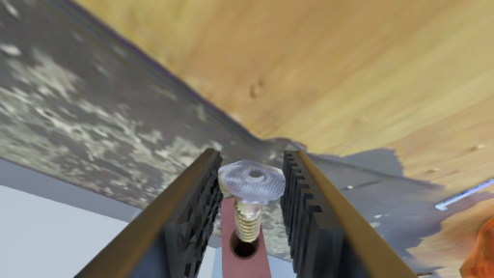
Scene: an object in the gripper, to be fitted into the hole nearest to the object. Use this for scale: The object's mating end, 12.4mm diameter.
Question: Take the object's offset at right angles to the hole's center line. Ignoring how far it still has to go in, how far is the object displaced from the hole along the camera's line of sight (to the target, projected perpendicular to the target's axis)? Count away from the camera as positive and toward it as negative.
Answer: -1.6 mm
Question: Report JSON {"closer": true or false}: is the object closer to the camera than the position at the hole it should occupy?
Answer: {"closer": true}
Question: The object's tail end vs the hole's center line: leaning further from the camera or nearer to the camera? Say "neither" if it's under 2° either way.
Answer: neither
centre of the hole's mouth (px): [244, 241]
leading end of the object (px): [247, 230]
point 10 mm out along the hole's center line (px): [244, 235]
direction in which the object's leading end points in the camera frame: [0.00, 0.75, 0.66]
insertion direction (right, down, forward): [0.01, 0.75, 0.66]
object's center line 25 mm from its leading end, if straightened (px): [247, 207]
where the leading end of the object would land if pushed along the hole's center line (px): [247, 244]
